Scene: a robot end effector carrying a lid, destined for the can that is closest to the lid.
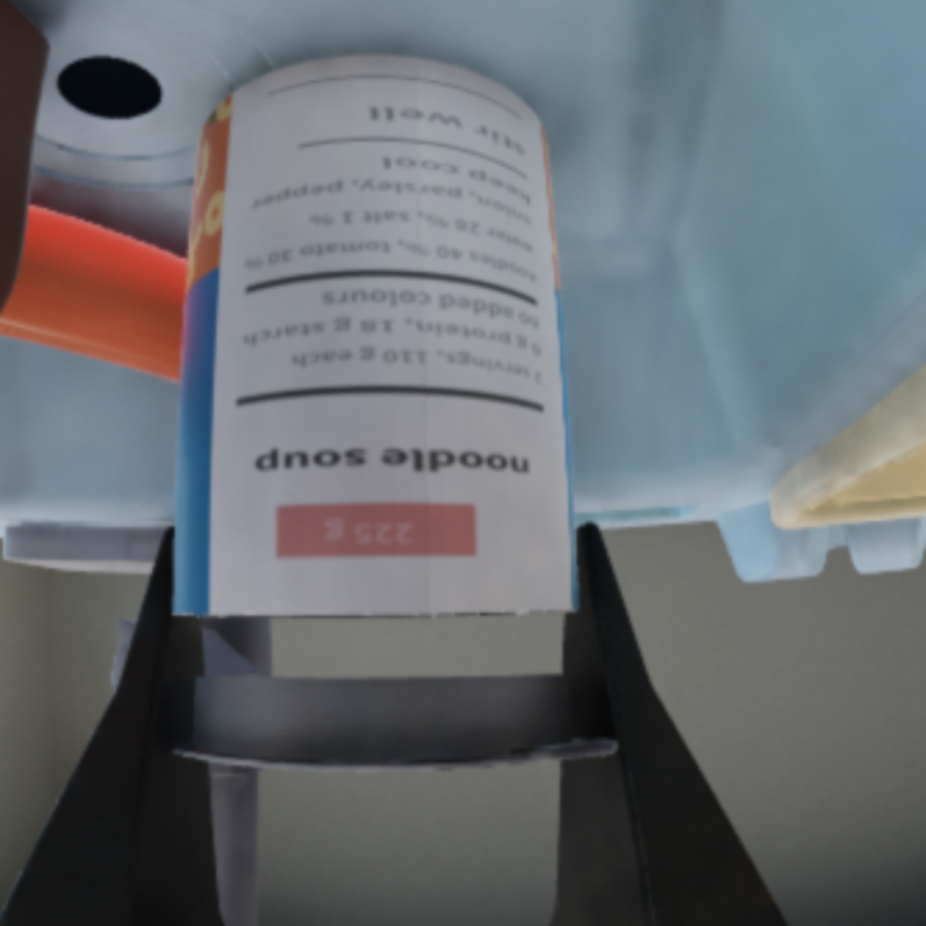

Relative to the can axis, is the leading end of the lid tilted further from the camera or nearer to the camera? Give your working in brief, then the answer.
If it were straight, the lid would be seen about 94° from end-on
It's seen about 89° from end-on
Its rear end leans 94 - 89 = 5° nearer to the camera, so its leading end points further from the camera
=> further

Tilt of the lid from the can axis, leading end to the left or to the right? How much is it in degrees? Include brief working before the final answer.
Leading end at [382, 680]
10 mm back along its center line: [383, 742]
If it were straight, that would be at [383, 741]
The difference has a component of 0.3 px to the left
At about 6.31 px/mm, that's 0.3 / 6.31 = 0.0 mm
Its rear end leans asin(0.0 / 10) = 0° that way
=> 0°

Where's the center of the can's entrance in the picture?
[375, 616]

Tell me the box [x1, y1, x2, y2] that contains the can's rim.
[180, 610, 572, 617]

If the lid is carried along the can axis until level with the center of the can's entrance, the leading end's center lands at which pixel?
[381, 616]

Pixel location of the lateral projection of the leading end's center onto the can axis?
[376, 682]
